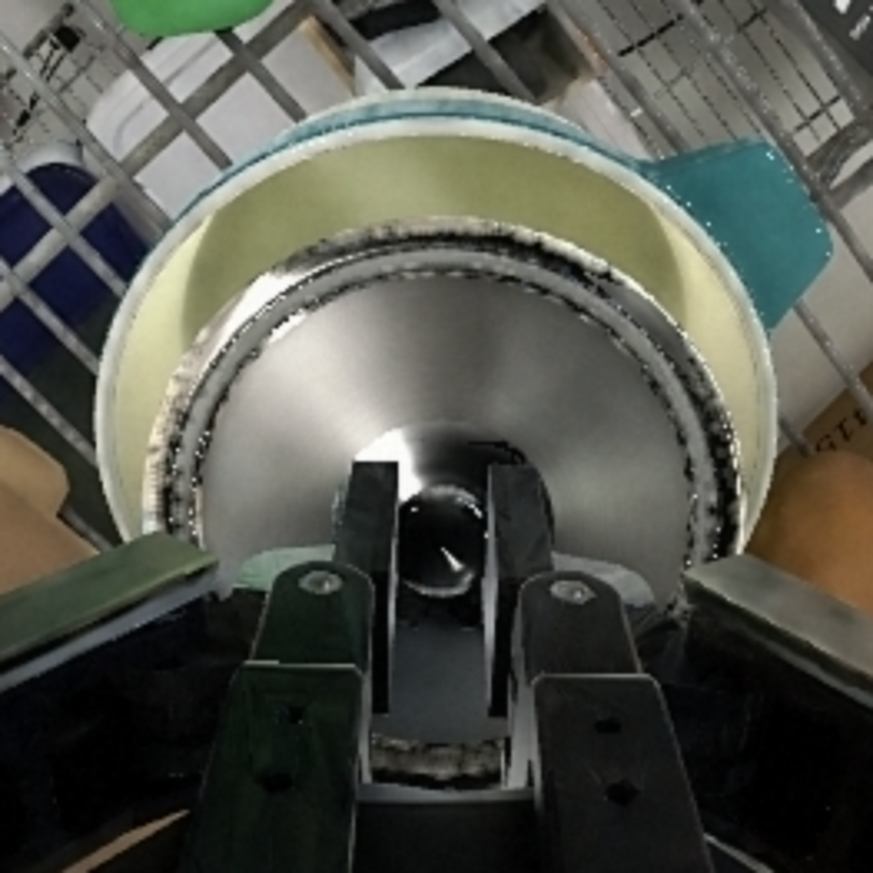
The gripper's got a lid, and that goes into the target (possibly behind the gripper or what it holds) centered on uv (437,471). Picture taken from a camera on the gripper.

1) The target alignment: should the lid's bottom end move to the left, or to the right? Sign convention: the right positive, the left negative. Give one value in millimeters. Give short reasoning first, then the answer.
Leading end at (443, 522), target at (437, 471)
Gap along the axis ≈ 16.2 mm
Pushed straight in, it lands at (441, 471)
Its miss has a component of 3.9 px to the right
Scale that way ≈ 5.64 px/mm
Offset = 3.9 / 5.64 = 0.7 mm
Final answer: -0.7
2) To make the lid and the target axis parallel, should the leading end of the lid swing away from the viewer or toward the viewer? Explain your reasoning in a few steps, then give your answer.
If it were straight, the lid would be seen about 34° from end-on
It's seen about 15° from end-on
Its tail end leans 34 - 15 = 19° toward the viewer, so its leading end points away from the viewer
Final answer: Toward
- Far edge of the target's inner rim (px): (446, 713)
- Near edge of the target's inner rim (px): (426, 132)
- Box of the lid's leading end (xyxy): [186, 258, 702, 754]
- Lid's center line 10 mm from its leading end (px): (441, 538)
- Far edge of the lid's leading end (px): (449, 754)
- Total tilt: 19°
